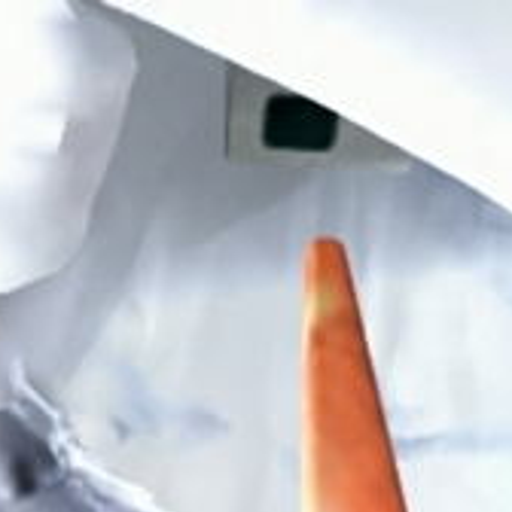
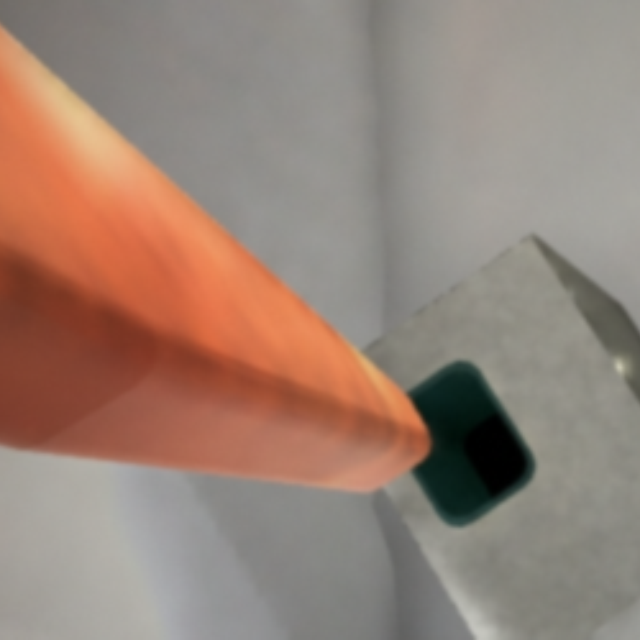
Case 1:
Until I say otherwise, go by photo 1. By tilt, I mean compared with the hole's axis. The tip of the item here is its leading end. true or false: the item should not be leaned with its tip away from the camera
true
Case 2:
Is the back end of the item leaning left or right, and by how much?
Right, 3°
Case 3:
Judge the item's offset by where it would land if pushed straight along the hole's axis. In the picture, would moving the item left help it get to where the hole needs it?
Yes
